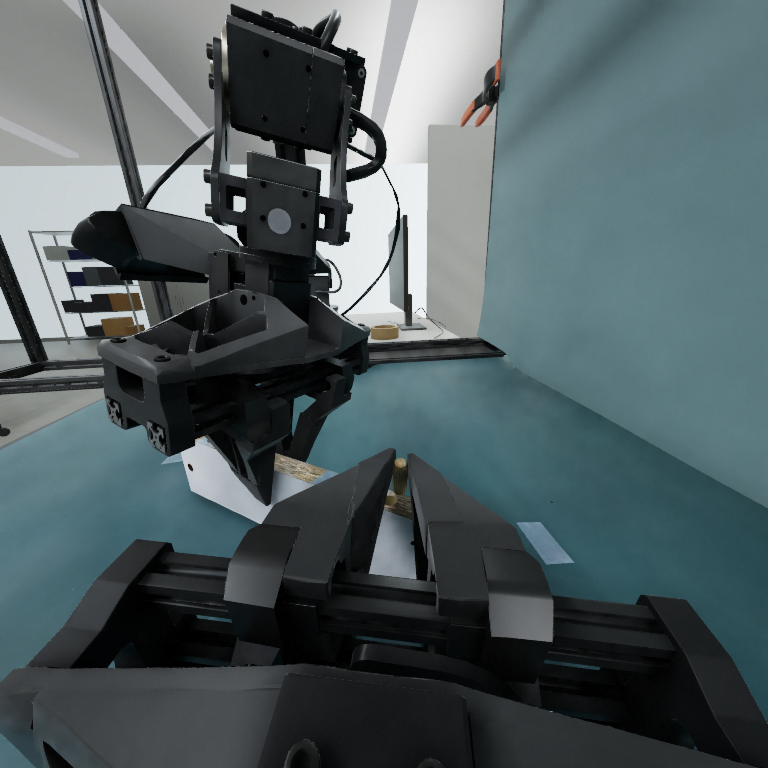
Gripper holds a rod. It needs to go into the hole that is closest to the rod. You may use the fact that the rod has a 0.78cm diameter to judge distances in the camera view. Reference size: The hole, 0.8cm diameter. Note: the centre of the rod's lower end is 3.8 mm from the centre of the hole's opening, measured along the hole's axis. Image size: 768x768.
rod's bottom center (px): [399, 490]
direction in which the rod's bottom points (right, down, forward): [0.01, 0.78, 0.62]
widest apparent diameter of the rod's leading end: 13 px
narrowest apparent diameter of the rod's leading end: 12 px
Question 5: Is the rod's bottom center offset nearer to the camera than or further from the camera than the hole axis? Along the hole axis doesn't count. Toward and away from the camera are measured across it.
further
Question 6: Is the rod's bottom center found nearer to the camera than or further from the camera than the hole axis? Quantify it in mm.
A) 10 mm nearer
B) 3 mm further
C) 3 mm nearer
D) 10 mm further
B
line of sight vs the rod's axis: 33°
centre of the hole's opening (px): [389, 500]
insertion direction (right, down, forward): [0.03, 0.95, 0.32]
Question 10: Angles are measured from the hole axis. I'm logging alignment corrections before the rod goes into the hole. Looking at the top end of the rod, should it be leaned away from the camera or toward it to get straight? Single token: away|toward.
away
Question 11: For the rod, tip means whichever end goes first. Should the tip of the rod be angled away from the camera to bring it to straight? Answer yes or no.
no
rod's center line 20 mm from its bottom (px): [400, 468]
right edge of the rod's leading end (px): [406, 490]
